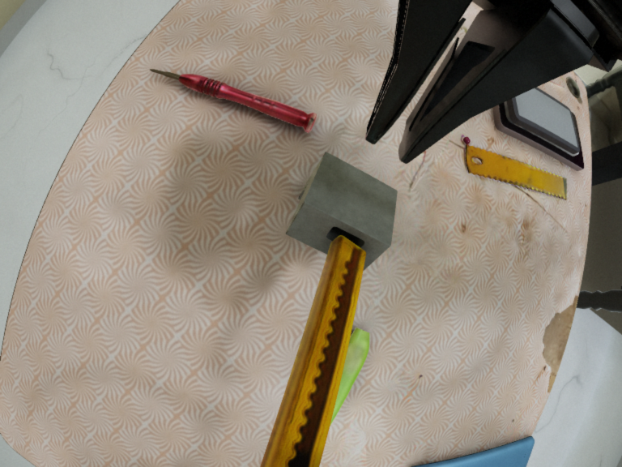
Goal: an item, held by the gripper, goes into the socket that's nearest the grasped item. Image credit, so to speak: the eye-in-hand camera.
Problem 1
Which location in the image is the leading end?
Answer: (348, 246)
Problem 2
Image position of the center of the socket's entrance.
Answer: (345, 239)
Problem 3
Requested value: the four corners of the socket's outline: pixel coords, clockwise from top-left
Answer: (333, 225), (366, 241), (355, 252), (324, 237)
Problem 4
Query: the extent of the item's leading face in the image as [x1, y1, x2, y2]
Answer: [329, 232, 368, 260]
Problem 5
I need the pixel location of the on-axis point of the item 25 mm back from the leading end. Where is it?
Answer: (336, 296)
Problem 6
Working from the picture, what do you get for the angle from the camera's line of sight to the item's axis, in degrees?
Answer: 45
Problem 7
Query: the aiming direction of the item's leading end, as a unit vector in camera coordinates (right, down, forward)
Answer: [0.25, -0.66, 0.71]
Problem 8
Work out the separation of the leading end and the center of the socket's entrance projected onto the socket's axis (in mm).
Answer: 1.5
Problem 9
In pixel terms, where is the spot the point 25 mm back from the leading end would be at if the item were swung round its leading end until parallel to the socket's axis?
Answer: (334, 299)
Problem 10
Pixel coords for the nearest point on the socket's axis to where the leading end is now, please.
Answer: (344, 242)
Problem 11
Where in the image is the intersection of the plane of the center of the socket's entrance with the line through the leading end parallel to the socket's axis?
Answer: (349, 244)
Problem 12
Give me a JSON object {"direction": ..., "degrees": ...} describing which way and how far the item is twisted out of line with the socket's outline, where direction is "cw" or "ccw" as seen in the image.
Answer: {"direction": "cw", "degrees": 10}
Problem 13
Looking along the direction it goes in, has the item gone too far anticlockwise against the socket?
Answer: No
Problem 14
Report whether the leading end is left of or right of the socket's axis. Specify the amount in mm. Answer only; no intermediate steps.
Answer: 2.1 mm right
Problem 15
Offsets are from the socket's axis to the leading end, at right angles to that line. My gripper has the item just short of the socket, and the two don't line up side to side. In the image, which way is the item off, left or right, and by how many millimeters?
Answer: Right, 2.1 mm
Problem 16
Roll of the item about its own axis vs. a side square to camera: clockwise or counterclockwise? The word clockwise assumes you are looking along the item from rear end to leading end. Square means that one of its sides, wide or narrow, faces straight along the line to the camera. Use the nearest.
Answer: Clockwise
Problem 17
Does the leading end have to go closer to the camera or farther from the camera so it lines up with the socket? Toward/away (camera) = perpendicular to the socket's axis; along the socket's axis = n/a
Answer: Closer
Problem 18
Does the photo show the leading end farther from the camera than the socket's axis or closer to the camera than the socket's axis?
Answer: Farther
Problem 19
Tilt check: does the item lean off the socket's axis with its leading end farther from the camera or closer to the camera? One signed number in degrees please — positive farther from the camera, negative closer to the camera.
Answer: +5
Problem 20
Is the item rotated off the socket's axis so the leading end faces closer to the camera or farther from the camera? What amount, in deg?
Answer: 5 degrees farther
